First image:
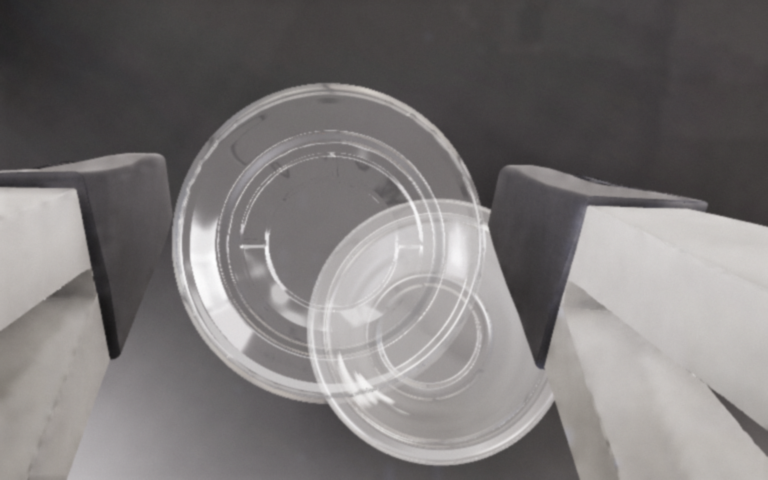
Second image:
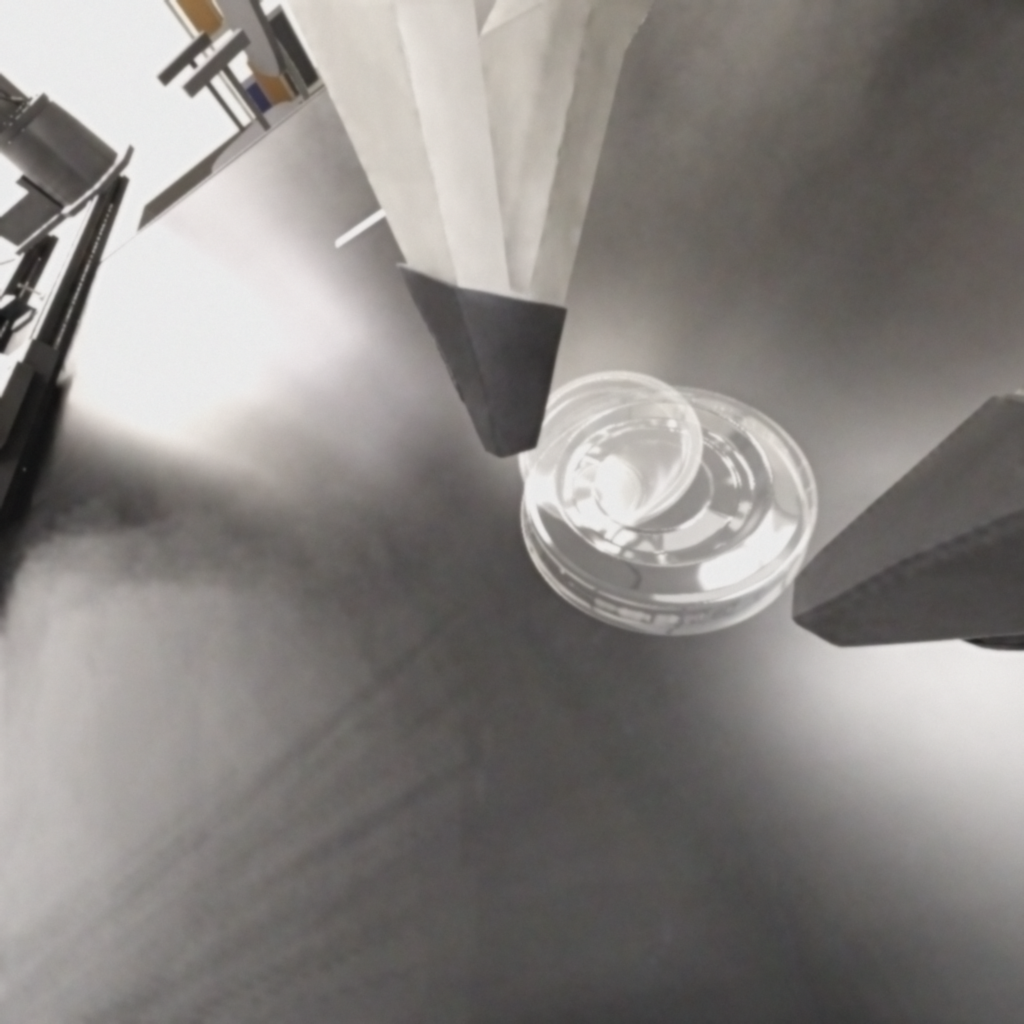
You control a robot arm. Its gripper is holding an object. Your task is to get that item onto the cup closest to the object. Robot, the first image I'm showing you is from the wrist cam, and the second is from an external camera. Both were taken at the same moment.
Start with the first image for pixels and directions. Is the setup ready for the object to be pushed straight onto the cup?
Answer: No. Tilt the object's tail end 5° left and 9° up in the image, pivoting on its leading end. Move the object 17.0 mm right and 12.1 mm down in the image. Then push it straight on.
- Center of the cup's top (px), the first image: (439, 327)
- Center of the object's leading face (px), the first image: (331, 243)
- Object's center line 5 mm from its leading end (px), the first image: (331, 243)
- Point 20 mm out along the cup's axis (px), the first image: (449, 321)
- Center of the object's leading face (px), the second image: (646, 497)
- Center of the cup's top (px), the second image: (602, 442)
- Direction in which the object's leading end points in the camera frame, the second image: [0.26, 0.48, 0.84]
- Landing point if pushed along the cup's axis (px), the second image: (640, 516)
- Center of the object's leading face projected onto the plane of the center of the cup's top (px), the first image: (337, 254)
